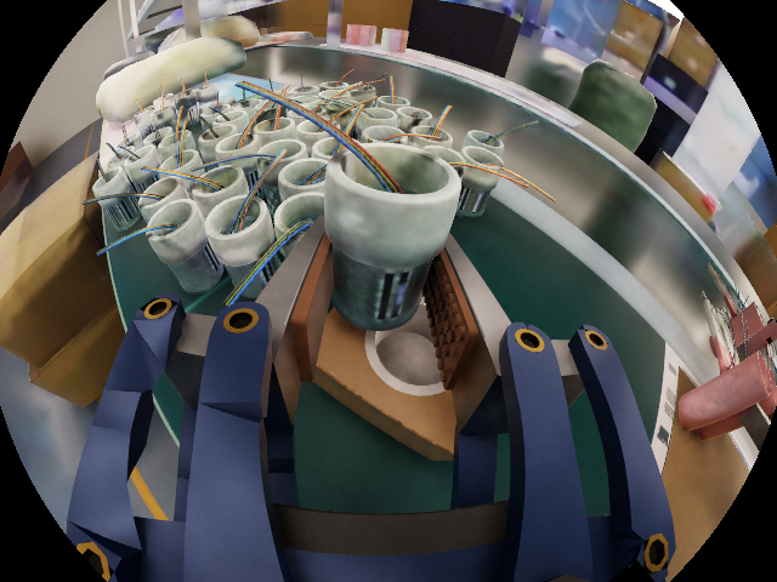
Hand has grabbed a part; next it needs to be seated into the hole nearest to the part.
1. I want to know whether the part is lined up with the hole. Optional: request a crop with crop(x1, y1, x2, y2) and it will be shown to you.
crop(230, 40, 690, 500)
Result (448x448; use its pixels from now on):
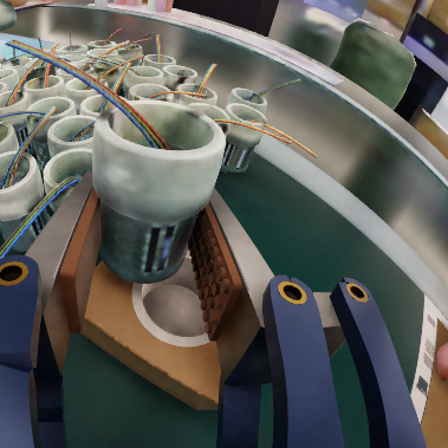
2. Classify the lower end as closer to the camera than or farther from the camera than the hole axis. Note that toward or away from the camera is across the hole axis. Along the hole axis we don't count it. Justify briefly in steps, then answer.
Lower end at (142, 247), hole at (185, 294)
Gap along the axis ≈ 9.9 mm
Pushed straight in, it lands at (140, 260)
Its miss has a component of 19.8 px farther from the camera
Scale that way ≈ 2.14 px/mm
Offset = 19.8 / 2.14 = 9.3 mm
Answer: farther
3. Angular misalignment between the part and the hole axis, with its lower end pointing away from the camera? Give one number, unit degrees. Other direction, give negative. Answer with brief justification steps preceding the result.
If it were straight, the part would be seen about 33° from end-on
It's seen about 39° from end-on
Its rear end leans 39 - 33 = 6° farther from the camera, so its lower end points closer to the camera
Answer: -6
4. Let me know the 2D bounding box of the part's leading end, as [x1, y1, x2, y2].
[99, 216, 185, 284]
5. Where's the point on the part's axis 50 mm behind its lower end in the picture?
(160, 130)
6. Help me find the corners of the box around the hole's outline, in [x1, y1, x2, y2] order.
[141, 257, 226, 336]
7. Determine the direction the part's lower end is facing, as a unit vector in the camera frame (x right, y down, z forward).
[-0.13, 0.63, 0.77]
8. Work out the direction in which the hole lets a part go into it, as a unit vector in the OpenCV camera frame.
[-0.12, 0.55, 0.82]
